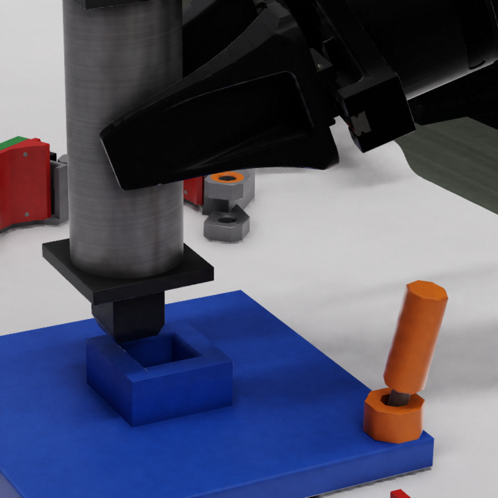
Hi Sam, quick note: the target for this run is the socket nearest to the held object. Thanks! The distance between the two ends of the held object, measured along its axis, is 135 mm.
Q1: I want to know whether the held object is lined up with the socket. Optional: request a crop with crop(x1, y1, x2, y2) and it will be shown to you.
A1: crop(0, 120, 290, 410)
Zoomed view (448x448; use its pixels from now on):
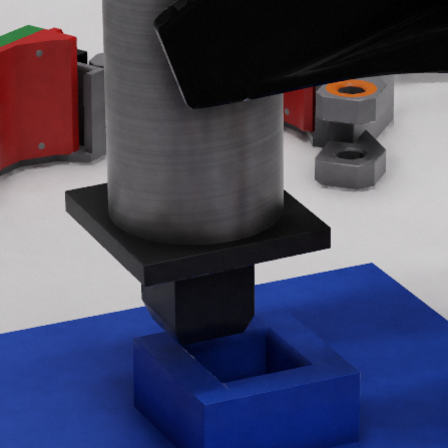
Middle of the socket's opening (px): (245, 354)
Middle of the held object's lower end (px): (198, 326)
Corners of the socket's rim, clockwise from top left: (181, 345), (267, 327), (310, 363), (223, 382)
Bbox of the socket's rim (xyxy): [181, 327, 310, 382]
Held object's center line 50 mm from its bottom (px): (194, 127)
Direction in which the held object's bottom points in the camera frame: [-0.01, 0.92, 0.40]
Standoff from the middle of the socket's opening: 7.6 mm
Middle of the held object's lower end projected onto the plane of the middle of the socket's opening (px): (198, 356)
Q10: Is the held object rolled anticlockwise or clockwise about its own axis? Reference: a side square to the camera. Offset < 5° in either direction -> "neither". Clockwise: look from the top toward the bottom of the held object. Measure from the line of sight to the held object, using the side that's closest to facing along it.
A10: Anticlockwise
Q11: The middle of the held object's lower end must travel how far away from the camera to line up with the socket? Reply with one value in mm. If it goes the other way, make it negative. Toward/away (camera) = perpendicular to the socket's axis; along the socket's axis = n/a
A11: 0.9
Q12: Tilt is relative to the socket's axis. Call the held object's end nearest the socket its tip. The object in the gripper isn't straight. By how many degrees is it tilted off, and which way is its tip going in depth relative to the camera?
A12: 2°, tip away from the camera
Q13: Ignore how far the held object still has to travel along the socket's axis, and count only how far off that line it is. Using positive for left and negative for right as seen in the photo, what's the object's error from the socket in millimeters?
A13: +11.0 mm
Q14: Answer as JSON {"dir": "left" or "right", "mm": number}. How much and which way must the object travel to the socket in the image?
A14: {"dir": "right", "mm": 11.0}
